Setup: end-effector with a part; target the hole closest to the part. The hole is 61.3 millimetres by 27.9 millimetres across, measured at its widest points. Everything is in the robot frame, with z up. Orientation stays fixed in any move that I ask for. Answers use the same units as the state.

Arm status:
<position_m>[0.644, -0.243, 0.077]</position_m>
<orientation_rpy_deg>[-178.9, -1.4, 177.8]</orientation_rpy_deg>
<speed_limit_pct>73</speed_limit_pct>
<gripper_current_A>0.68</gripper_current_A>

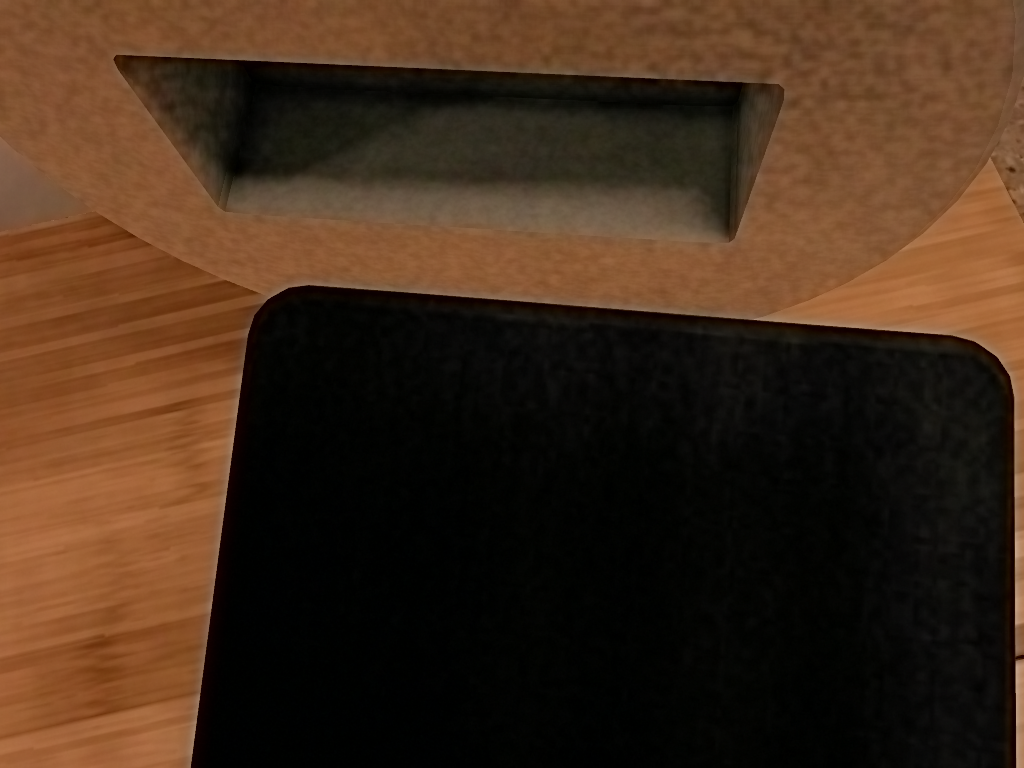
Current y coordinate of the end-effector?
-0.243 m
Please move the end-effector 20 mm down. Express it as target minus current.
[0.000, 0.000, -0.020]
